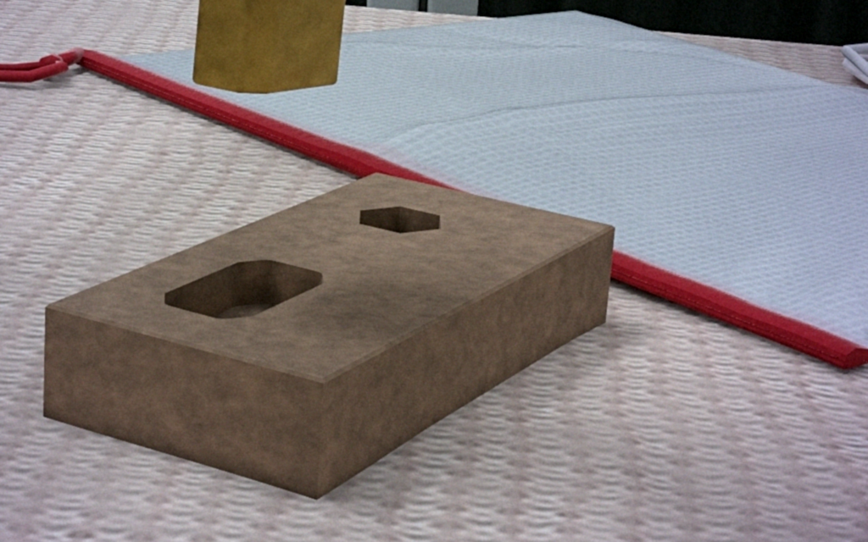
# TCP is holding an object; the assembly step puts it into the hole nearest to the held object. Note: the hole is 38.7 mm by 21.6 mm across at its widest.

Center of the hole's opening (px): [245, 288]
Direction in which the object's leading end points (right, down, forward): [-0.11, 0.97, 0.23]
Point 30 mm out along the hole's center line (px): [252, 148]
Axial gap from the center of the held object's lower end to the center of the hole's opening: 42.9 mm
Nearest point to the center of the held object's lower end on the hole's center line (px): [255, 87]
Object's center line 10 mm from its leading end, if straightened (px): [268, 34]
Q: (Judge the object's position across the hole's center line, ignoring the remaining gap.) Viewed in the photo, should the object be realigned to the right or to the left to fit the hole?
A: Left
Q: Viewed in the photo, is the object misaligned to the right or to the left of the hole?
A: Right
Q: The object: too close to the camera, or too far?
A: Too far
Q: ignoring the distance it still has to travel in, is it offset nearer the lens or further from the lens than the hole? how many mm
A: further from the lens, 4.1 mm
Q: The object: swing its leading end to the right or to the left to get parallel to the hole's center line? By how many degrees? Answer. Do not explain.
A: 2.6° right
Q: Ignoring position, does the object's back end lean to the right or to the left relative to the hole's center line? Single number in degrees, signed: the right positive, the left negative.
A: 2.6
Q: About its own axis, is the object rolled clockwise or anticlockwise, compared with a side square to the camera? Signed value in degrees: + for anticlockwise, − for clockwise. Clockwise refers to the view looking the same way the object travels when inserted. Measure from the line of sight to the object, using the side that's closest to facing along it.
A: -33.4
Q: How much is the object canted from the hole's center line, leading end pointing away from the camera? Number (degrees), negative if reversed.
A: -4.9
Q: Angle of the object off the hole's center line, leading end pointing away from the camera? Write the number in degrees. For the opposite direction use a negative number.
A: -4.9
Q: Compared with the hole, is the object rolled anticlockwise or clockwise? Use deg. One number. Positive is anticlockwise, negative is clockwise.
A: -1.4
